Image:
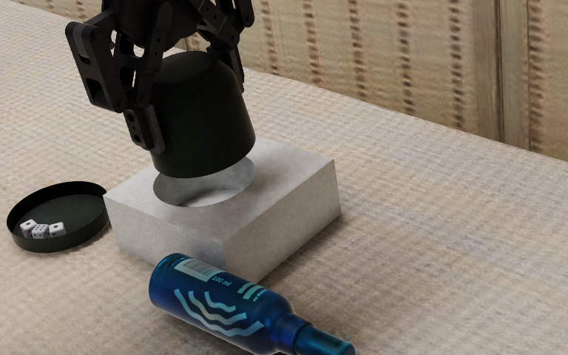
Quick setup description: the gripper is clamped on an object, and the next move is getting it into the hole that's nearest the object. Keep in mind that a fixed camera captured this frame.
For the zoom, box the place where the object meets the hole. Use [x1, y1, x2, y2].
[110, 70, 340, 300]
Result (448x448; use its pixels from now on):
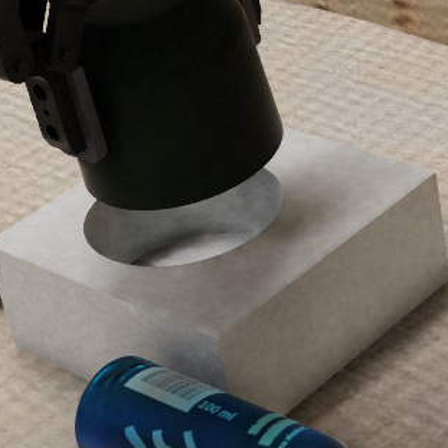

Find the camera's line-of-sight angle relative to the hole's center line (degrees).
60

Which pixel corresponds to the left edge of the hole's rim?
(83, 231)

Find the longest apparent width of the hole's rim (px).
203

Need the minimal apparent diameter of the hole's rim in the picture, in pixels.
102

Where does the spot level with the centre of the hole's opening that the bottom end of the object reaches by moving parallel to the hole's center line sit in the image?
(198, 219)

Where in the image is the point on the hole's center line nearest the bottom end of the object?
(167, 141)

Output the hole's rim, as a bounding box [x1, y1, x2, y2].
[83, 157, 283, 266]

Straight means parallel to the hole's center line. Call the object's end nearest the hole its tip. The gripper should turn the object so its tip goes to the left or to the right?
So the tip goes to the left.

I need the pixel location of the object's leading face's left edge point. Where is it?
(83, 179)

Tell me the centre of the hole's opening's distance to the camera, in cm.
69.1 cm

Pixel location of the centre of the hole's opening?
(183, 209)

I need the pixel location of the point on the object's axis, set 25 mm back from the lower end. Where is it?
(165, 93)

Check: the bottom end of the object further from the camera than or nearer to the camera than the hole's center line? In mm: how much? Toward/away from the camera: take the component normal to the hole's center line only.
9.8 mm nearer

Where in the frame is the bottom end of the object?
(183, 151)
